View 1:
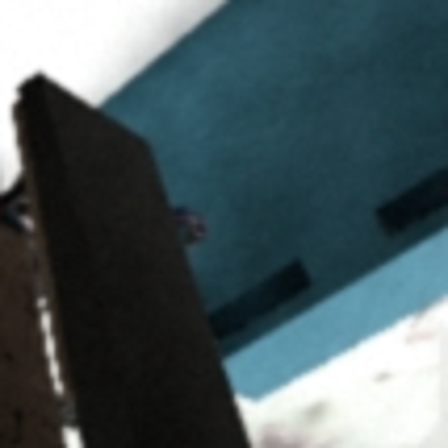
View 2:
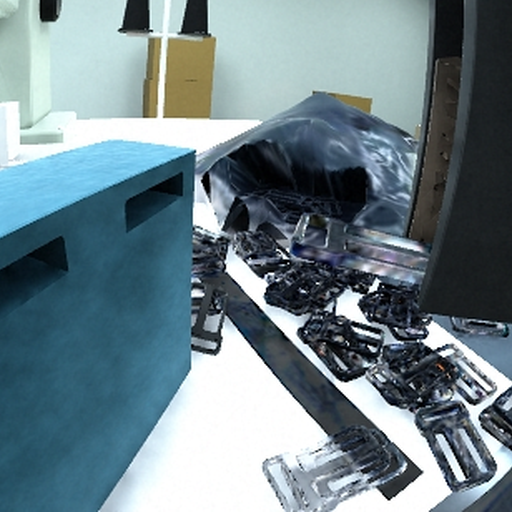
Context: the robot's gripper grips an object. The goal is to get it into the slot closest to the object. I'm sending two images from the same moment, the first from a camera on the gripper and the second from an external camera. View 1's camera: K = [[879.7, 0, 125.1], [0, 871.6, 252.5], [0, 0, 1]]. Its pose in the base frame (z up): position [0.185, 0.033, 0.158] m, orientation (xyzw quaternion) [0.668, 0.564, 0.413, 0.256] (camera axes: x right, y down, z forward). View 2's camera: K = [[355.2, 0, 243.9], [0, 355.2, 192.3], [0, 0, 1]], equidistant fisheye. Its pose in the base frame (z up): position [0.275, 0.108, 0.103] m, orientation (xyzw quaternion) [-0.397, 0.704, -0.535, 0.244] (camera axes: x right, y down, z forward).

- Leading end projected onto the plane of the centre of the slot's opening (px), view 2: [156, 202]

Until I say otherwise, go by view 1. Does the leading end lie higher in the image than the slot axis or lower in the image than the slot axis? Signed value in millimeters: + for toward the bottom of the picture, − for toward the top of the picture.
-1.2

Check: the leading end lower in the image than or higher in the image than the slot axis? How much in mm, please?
Higher, 1.2 mm

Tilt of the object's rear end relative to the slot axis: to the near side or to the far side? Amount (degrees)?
Far side, 4°

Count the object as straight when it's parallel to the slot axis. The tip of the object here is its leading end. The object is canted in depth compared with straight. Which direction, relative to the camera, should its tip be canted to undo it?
Away from the camera
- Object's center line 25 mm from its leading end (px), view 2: [412, 257]
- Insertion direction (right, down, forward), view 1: [0.62, 0.28, 0.73]
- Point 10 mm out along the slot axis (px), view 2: [197, 206]
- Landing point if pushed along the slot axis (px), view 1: [256, 298]
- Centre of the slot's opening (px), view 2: [158, 198]
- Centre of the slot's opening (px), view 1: [254, 303]

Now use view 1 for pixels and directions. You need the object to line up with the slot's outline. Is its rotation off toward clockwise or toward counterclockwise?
It's off toward clockwise.
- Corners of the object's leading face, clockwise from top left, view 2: [303, 210], [300, 220], [286, 254], [289, 242]
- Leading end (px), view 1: [166, 257]
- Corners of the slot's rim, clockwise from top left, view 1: [200, 319], [299, 257], [312, 285], [210, 347]

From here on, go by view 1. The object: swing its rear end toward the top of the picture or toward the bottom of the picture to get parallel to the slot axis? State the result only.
Down

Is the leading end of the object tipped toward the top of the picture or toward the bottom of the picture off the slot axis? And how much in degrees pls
Down, 2°
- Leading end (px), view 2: [296, 229]
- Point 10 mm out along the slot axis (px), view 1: [228, 291]
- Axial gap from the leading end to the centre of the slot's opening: 32.1 mm

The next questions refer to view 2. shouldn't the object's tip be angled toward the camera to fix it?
no

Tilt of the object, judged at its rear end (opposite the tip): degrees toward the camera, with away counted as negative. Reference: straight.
-2°

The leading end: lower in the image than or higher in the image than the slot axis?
Lower
